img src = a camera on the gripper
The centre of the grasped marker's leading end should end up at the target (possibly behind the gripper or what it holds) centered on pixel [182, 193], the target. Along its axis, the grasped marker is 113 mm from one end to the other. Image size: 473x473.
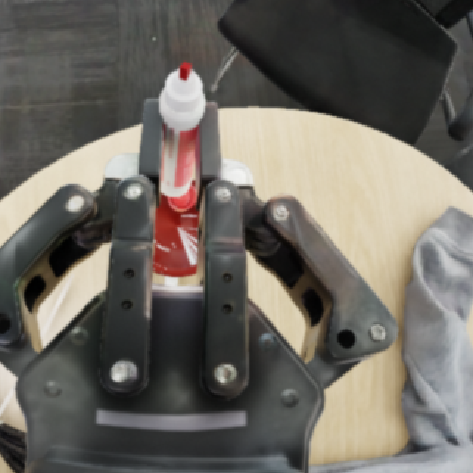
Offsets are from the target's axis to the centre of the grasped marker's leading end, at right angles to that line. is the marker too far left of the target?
yes
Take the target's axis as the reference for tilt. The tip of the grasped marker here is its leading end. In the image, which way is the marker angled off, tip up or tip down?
Tip down
